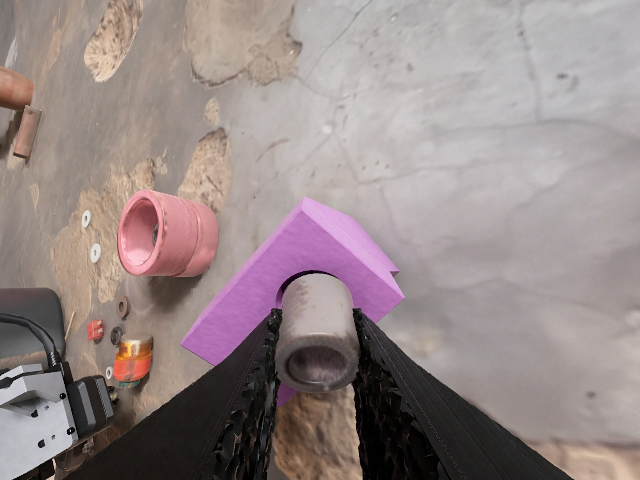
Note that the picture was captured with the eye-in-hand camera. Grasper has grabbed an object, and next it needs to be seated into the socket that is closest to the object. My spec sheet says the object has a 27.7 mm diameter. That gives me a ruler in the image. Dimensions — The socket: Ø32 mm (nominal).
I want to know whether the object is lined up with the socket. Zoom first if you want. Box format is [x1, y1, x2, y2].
[220, 210, 400, 390]
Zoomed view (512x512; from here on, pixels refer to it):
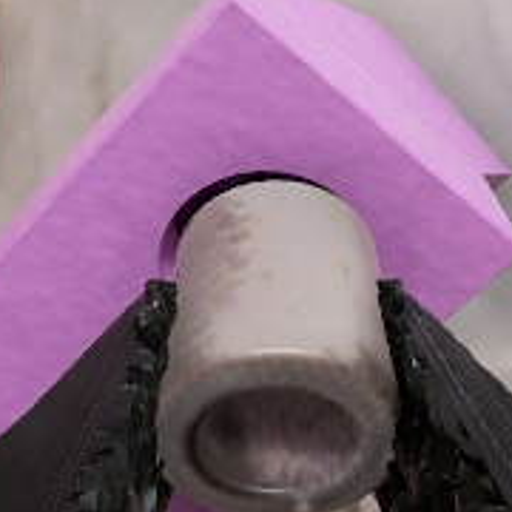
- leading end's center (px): x=276, y=258
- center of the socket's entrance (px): x=265, y=268
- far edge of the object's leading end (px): x=276, y=330
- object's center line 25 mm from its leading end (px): x=277, y=411
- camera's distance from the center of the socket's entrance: 11.6 cm
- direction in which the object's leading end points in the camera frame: [-0.01, -0.48, 0.88]
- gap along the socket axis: 6 mm
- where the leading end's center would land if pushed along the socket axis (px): x=276, y=237
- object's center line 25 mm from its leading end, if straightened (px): x=278, y=383

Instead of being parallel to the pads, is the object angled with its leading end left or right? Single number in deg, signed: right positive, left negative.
0

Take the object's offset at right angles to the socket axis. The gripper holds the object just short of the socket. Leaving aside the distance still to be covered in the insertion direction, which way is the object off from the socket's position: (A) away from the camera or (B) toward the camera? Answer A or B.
B

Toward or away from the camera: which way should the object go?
Away from the camera

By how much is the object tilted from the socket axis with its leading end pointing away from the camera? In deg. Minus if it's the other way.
-9

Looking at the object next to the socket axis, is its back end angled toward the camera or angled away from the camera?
away

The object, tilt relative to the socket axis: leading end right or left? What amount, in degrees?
0 degrees
